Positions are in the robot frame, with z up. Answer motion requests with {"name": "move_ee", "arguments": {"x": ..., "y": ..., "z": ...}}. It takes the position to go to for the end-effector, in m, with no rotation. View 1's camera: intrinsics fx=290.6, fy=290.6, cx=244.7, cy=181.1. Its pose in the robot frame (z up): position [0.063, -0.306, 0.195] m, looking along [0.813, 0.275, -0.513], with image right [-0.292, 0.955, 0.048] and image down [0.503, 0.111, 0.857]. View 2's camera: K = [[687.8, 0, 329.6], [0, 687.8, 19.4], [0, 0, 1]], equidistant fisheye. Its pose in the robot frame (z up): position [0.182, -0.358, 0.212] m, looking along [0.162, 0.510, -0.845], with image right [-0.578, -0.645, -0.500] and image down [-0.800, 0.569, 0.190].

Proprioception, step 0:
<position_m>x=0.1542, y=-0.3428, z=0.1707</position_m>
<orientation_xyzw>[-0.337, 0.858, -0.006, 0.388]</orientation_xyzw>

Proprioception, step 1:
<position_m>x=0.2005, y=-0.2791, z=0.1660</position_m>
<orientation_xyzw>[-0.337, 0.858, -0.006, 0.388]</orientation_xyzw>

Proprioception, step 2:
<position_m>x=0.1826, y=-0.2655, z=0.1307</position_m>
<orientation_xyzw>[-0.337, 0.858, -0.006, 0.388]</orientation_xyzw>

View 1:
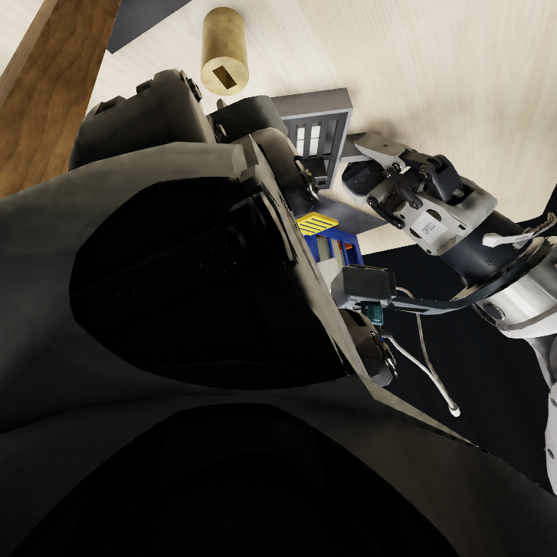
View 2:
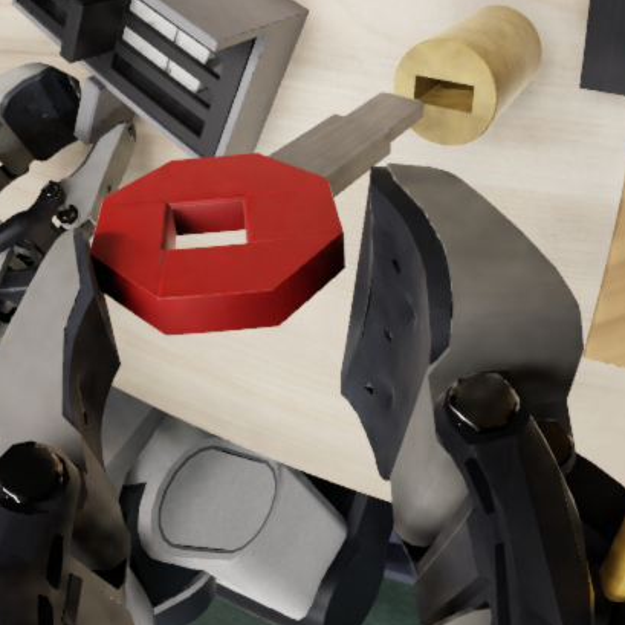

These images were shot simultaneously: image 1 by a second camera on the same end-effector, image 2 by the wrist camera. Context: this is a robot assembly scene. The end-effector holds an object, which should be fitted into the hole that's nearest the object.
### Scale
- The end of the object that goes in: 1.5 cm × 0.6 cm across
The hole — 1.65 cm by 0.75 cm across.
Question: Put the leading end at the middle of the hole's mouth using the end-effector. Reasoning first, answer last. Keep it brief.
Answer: Now at x=0.1826, y=-0.2655, z=0.1307
Move by x=-0.0042, y=-0.0001, z=-0.0170
x: 0.1826 - 0.0042 = 0.1784
y: -0.2655 - 0.0001 = -0.2656
z: 0.1307 - 0.0170 = 0.1137
=> {"name": "move_ee", "arguments": {"x": 0.1784, "y": -0.2656, "z": 0.1137}}
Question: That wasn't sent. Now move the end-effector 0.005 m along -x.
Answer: {"name": "move_ee", "arguments": {"x": 0.1776, "y": -0.2655, "z": 0.1307}}
